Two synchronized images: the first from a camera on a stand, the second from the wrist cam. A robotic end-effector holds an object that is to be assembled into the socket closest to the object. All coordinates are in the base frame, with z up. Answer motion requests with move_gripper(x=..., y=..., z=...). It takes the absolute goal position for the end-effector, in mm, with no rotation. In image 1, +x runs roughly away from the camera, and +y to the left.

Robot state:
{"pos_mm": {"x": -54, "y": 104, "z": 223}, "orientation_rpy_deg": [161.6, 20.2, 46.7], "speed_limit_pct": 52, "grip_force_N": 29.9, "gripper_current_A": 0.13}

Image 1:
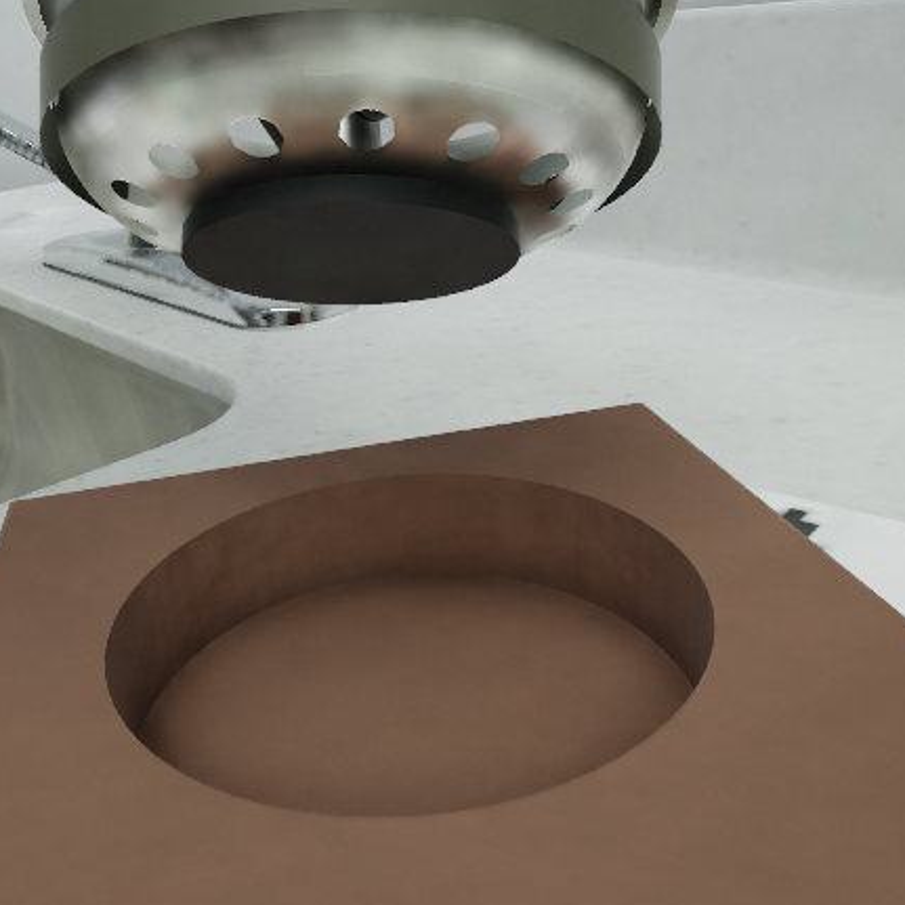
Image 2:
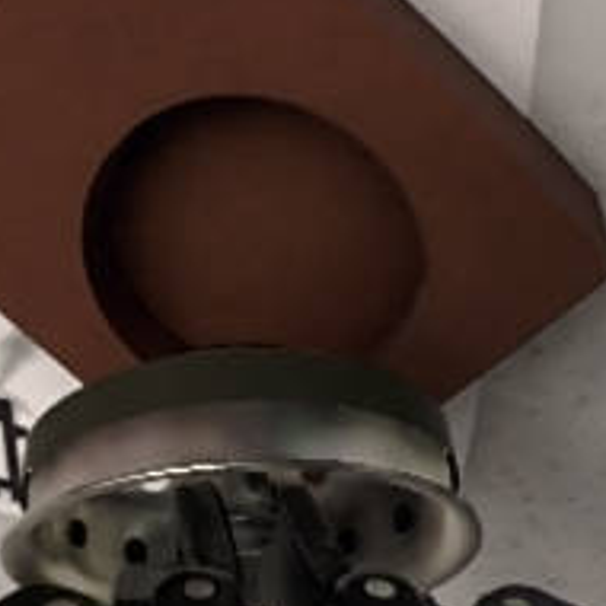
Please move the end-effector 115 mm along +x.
move_gripper(x=61, y=104, z=223)
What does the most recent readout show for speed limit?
52%
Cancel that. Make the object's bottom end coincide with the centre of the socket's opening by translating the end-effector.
move_gripper(x=-63, y=101, z=179)
